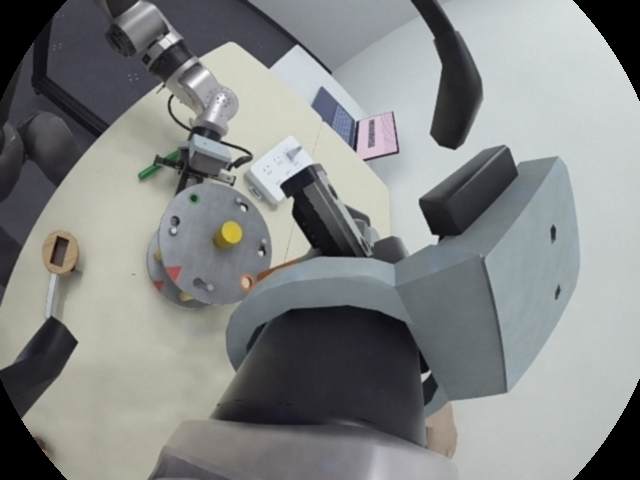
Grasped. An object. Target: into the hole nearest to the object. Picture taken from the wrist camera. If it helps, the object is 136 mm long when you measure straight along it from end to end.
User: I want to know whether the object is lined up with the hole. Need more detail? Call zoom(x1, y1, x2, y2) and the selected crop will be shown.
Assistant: zoom(210, 230, 310, 330)
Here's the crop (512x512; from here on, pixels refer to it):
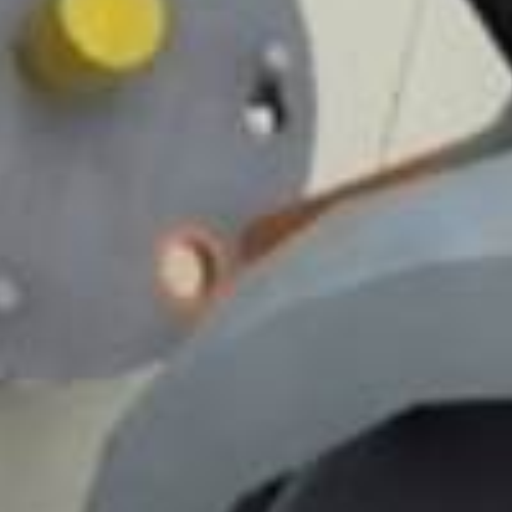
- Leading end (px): (255, 249)
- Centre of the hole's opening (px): (190, 267)
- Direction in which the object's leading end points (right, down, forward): [-0.71, 0.30, 0.64]
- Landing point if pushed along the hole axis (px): (207, 263)
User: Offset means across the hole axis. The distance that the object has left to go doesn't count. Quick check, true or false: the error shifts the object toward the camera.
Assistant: False
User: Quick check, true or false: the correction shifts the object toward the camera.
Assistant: True
